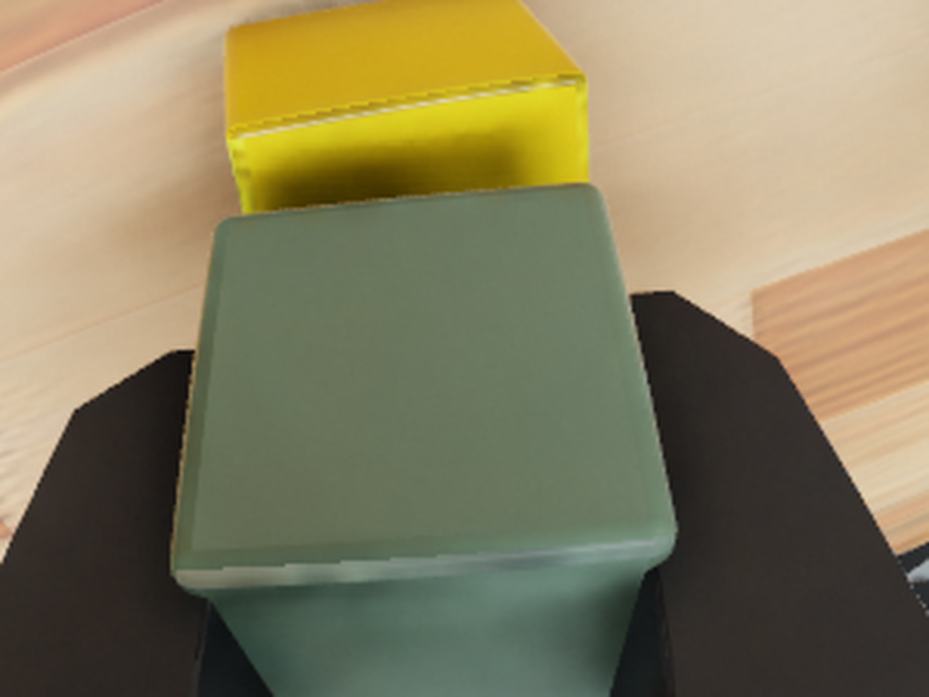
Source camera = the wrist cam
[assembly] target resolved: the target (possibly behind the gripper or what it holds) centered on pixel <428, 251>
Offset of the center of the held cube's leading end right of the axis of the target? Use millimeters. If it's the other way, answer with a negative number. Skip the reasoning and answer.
-2.1

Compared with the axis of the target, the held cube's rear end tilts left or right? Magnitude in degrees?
11.1 degrees left

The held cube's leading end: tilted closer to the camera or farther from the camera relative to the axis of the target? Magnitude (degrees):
11.6 degrees closer

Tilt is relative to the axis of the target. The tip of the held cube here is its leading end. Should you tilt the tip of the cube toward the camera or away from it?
away

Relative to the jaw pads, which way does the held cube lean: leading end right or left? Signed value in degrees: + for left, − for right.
0.1

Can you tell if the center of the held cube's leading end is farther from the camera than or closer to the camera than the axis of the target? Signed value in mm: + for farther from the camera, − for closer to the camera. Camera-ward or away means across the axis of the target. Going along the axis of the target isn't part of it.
2.3

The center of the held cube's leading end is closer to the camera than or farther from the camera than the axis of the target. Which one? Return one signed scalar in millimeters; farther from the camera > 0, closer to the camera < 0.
2.3

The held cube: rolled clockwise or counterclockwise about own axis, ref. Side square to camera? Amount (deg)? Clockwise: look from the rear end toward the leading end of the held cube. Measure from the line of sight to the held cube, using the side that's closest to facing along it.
4.3 degrees counterclockwise

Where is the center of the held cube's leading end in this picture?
(424, 321)

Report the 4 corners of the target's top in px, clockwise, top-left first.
(221, 128), (594, 69), (593, 353), (286, 410)

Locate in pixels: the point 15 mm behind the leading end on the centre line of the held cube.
(431, 478)

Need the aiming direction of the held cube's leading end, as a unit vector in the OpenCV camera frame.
[-0.02, -0.80, 0.60]

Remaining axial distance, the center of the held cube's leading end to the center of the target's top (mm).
6.3 mm

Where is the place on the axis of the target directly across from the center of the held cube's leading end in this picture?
(442, 292)

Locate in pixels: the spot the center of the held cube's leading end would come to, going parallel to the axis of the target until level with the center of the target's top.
(412, 279)

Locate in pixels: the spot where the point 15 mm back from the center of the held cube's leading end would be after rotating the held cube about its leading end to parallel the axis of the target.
(461, 444)
